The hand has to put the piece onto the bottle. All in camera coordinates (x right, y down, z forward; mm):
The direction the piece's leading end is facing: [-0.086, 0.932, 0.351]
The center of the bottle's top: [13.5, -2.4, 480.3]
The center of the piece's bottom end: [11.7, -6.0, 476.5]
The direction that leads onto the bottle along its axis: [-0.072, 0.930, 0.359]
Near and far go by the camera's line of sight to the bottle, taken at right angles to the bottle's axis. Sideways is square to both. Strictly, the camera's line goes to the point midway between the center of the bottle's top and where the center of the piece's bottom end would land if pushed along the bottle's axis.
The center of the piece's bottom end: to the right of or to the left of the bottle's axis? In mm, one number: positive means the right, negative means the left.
-2.1

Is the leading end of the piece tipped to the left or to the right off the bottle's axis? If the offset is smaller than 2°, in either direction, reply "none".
none

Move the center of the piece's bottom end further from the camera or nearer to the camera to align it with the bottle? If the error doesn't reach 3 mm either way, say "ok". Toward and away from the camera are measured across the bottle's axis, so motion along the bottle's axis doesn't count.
ok

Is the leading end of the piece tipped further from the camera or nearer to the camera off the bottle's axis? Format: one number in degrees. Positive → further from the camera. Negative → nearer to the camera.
-1
